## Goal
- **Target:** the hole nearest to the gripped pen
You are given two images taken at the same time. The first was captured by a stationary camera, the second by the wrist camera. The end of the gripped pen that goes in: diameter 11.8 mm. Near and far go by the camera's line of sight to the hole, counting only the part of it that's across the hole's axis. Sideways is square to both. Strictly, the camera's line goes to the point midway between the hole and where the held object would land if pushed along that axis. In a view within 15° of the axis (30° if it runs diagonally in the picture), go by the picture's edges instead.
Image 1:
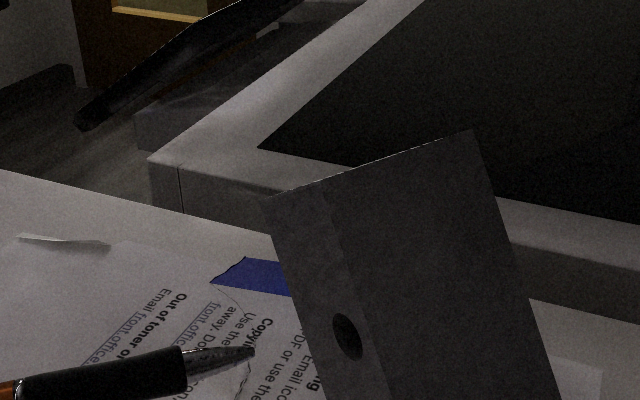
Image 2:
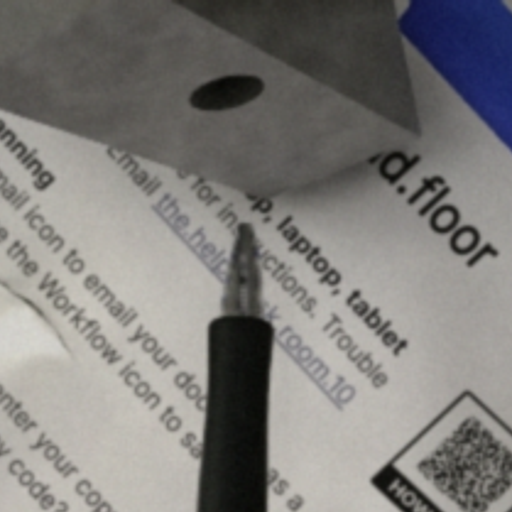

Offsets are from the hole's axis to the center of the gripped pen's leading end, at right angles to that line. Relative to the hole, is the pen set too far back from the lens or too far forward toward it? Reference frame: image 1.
Too far forward toward the lens, 5 mm.

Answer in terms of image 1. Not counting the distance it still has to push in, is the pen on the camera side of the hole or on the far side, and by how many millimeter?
On the camera side, 5 mm.

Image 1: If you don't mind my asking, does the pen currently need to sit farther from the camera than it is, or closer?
farther

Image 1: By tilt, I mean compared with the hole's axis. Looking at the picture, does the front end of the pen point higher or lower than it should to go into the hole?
lower

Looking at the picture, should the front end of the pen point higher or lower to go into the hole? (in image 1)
higher

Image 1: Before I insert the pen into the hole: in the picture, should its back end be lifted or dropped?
Dropped

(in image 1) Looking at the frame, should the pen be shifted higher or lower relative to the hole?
Lower

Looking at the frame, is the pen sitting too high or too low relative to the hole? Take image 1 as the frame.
Too high

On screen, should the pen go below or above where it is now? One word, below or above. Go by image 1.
below

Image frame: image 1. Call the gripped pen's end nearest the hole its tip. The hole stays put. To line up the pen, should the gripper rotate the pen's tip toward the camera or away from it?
Rotate the tip 7.6° away from the camera.
